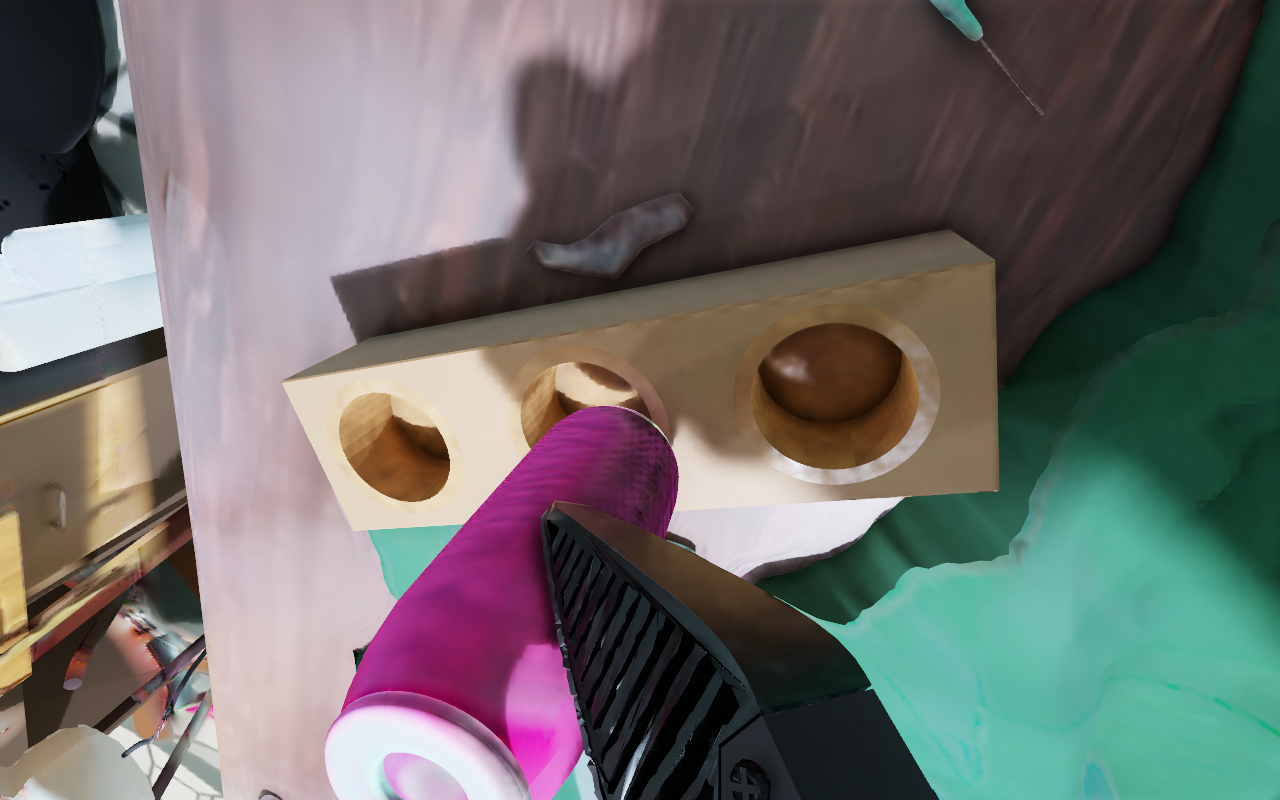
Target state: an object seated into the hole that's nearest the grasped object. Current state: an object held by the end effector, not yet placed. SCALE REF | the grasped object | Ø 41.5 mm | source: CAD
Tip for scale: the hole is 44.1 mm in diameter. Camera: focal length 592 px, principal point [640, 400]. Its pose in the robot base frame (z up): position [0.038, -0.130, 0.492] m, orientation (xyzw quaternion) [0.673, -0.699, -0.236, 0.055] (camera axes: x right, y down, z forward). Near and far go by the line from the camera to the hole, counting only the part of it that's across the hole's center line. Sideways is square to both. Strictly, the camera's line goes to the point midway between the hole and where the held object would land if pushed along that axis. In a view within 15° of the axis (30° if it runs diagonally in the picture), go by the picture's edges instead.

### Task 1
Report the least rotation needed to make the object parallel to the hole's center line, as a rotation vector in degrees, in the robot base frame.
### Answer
[-2, -4, 0]

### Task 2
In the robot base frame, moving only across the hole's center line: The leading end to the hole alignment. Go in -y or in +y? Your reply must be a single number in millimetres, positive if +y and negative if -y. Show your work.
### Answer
Move right ≈ -13.3 mm, along [-0.57, -0.82, 0.00]
Move away from the camera ≈ 2.8 mm, along [-0.82, 0.57, 0.00]
y: -13.3 × -0.82 + 2.8 × 0.57 = 12.5 mm
Final answer: 12.5

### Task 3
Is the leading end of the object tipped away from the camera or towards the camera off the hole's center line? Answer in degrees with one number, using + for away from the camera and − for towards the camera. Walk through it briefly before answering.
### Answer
If it were straight, the object would be seen about 34° from end-on
It's seen about 30° from end-on
Its tail end leans 34 - 30 = 4° towards the camera, so its leading end points away from the camera
Final answer: 4

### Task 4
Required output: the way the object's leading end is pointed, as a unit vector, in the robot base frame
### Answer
[-0.07, 0.03, -1.00]

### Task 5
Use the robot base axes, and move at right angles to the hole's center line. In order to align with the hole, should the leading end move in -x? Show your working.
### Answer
Move right ≈ -13.3 mm, along [-0.57, -0.82, 0.00]
Move away from the camera ≈ 2.8 mm, along [-0.82, 0.57, 0.00]
x: -13.3 × -0.57 + 2.8 × -0.82 = 5.3 mm
Final answer: no

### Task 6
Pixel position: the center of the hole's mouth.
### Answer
[585, 427]

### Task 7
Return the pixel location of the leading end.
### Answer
[615, 462]

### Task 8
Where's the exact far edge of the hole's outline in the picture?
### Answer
[556, 475]

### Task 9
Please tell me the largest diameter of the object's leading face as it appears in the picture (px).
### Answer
124

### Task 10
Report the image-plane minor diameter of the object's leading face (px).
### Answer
108

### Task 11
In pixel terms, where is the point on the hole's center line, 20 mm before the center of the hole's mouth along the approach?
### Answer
[562, 459]

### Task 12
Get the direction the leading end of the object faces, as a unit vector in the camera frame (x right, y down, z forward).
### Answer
[0.22, -0.34, 0.92]

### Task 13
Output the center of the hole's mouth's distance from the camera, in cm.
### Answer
18.8 cm

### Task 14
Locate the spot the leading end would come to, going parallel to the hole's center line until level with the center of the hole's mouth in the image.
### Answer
[625, 444]
